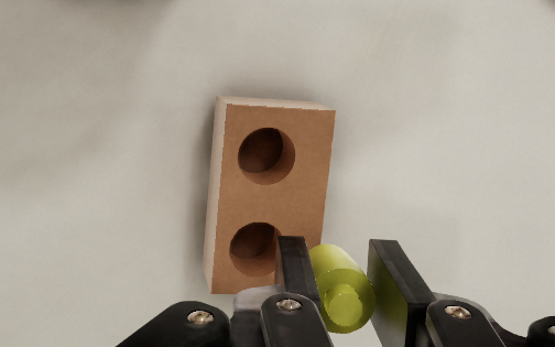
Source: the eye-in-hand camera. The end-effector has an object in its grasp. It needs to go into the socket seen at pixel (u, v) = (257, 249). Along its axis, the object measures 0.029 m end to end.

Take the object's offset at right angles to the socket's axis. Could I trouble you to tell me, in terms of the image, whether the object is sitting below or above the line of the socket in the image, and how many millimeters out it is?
Above, 4.3 mm
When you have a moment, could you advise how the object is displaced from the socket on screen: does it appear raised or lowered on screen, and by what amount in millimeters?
Raised, 4.3 mm
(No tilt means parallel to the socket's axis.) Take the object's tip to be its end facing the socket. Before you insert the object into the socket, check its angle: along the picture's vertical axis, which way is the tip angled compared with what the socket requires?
Down
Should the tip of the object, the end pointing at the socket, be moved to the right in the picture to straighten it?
No
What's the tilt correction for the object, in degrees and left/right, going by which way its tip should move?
9° left
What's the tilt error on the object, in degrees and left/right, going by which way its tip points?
9° right
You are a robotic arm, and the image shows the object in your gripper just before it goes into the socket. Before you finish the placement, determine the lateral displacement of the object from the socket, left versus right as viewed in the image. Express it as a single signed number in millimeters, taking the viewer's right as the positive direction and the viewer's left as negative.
+15.0 mm
